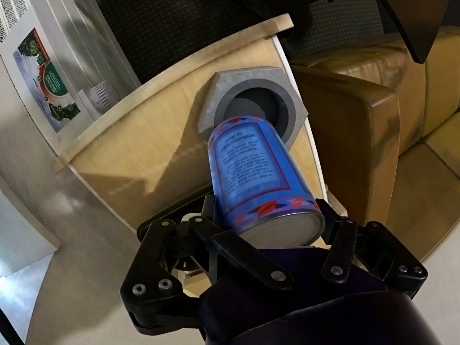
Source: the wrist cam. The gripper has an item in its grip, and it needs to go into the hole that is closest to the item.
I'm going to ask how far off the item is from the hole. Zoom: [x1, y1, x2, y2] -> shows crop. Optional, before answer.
[110, 30, 360, 280]
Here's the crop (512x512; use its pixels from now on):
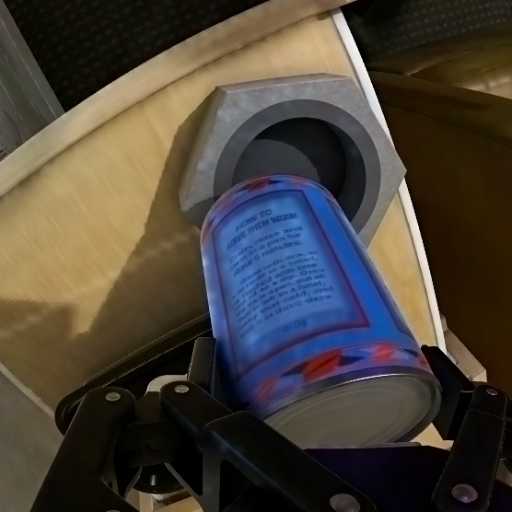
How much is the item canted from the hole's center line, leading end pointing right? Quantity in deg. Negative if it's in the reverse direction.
1
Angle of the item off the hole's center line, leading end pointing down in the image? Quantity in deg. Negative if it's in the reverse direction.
-13
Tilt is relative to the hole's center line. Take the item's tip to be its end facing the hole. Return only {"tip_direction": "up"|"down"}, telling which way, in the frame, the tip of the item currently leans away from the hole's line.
{"tip_direction": "up"}
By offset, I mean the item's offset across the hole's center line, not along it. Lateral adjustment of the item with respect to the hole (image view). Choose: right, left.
Right
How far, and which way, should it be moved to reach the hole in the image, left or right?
22.4 mm right
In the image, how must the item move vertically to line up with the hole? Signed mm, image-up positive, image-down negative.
+17.2 mm
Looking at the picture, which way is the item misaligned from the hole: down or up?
Down
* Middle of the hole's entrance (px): (301, 187)
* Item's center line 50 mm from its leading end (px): (297, 306)
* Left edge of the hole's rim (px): (231, 190)
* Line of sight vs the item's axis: 39°
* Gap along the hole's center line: 24.8 mm
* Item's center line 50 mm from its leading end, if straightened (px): (301, 285)
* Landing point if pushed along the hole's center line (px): (261, 218)
